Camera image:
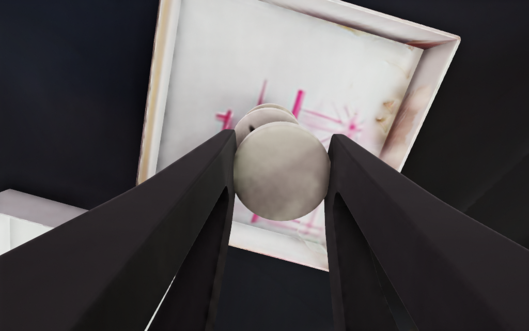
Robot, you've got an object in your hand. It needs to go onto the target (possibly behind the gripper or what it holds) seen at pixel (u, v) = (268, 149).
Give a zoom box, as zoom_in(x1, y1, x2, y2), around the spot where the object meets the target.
zoom_in(190, 50, 390, 250)
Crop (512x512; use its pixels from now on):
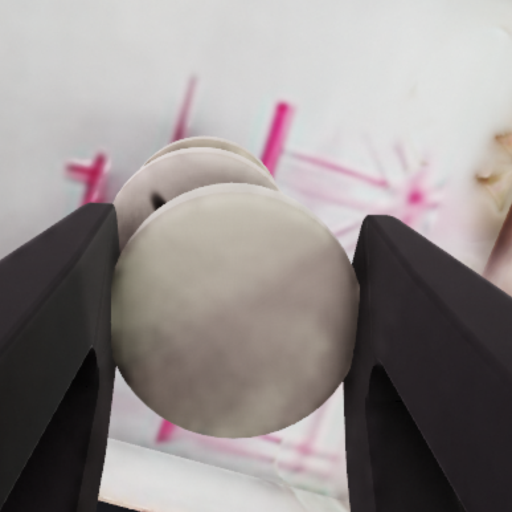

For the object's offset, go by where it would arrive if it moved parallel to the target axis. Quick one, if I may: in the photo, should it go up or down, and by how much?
Up, 2.5 mm

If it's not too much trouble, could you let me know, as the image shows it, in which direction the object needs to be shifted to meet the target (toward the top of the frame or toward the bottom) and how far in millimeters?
Toward the top of the frame, 2.5 mm

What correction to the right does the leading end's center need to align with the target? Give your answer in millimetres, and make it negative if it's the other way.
-4.1

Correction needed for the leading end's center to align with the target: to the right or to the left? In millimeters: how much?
4.1 mm left
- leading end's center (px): (231, 296)
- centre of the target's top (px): (199, 255)
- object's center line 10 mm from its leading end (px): (232, 322)

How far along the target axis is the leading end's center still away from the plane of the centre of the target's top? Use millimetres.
Hard to tell from nearly end-on: about 2 to 13 mm. A look from the side would settle it.
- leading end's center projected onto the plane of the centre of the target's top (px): (230, 274)
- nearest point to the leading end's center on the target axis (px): (196, 274)
